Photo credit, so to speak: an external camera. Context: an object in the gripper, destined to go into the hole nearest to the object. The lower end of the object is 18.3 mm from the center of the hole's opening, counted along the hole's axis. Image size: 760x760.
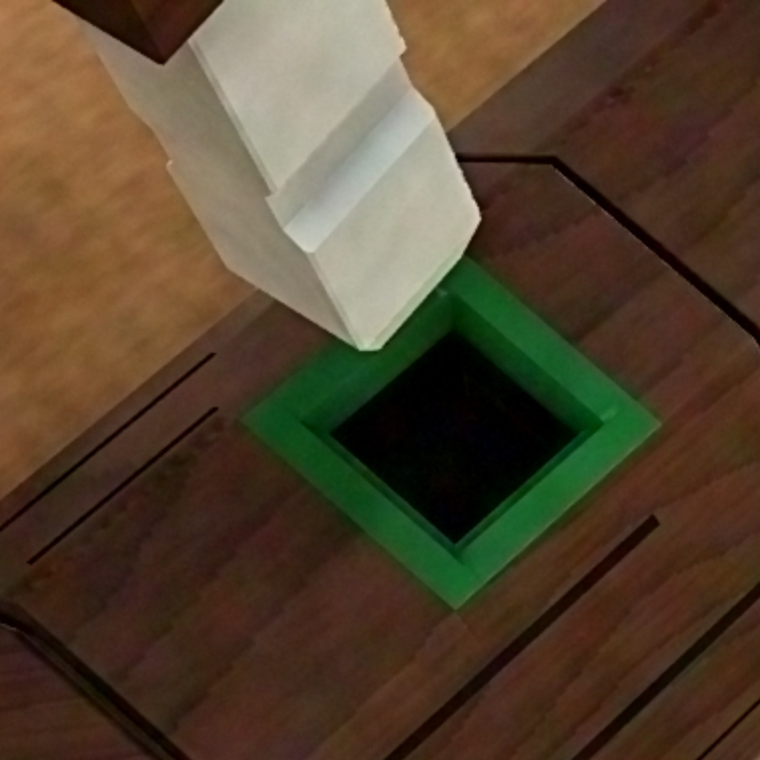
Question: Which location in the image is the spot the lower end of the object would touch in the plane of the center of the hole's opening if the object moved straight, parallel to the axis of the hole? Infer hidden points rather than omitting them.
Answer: (388,421)
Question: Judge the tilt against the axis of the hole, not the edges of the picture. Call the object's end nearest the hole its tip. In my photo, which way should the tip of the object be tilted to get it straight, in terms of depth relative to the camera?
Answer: Away from the camera
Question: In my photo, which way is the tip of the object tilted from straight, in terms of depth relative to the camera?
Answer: Toward the camera
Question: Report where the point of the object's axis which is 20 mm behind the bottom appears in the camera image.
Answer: (261,65)
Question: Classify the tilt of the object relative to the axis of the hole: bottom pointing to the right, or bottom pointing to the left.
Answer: Right
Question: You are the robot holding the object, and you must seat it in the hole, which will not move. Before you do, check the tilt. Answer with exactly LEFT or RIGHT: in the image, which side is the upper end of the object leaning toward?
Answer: LEFT
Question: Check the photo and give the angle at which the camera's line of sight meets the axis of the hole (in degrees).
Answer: 30°
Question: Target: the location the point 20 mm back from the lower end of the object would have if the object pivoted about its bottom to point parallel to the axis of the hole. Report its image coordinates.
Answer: (347,76)
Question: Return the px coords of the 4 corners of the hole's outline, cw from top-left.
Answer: (309,419), (450,301), (593,425), (454,547)
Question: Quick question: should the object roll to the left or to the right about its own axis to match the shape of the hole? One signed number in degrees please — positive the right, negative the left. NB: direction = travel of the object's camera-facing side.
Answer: -5
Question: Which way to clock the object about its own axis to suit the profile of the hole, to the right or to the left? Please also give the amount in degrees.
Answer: Left, 5°
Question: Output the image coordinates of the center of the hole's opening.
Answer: (452,422)
